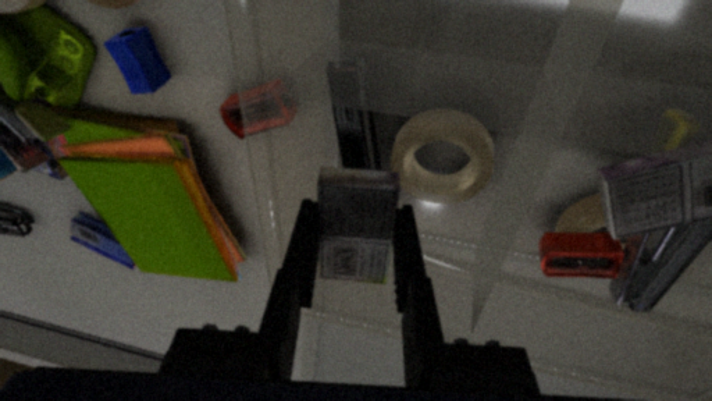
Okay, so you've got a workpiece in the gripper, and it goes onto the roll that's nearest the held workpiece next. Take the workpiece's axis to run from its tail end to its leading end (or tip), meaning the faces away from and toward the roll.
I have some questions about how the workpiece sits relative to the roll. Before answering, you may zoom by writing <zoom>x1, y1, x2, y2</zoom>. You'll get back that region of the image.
<zoom>210, 0, 580, 370</zoom>
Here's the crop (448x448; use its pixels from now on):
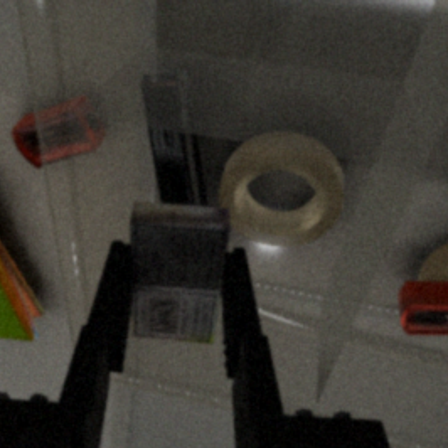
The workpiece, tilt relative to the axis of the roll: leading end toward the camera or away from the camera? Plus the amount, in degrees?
Away, 4 deg
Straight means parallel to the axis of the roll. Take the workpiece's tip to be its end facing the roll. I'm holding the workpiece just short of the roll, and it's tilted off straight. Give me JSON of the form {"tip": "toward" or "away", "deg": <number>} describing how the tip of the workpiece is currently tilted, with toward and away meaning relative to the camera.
{"tip": "away", "deg": 4}
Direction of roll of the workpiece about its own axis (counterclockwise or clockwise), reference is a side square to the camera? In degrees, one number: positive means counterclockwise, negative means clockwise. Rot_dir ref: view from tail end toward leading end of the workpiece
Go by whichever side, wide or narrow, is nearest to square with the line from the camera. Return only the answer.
1
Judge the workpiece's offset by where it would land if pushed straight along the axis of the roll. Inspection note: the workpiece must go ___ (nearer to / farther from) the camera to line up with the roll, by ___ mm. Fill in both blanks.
Nearer to, 3.1 mm
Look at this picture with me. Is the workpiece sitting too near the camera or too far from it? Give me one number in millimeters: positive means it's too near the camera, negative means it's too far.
-3.1 mm
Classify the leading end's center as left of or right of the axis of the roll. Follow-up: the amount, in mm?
Left, 30.1 mm
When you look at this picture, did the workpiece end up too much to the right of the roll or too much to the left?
left
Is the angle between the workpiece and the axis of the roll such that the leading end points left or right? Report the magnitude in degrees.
Left, 9 deg
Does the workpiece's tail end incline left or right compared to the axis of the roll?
Right
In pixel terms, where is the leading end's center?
(177, 267)
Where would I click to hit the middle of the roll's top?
(278, 202)
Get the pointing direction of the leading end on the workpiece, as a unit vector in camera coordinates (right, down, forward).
[0.07, -0.64, 0.77]
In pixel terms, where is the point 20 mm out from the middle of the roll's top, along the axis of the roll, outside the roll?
(274, 236)
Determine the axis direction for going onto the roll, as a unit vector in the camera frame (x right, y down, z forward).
[0.22, -0.67, 0.71]
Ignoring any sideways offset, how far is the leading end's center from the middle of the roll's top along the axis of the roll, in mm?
41.5 mm
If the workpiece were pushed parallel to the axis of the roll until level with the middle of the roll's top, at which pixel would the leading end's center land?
(201, 192)
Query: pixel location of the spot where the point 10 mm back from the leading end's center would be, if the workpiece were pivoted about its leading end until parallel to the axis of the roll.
(170, 289)
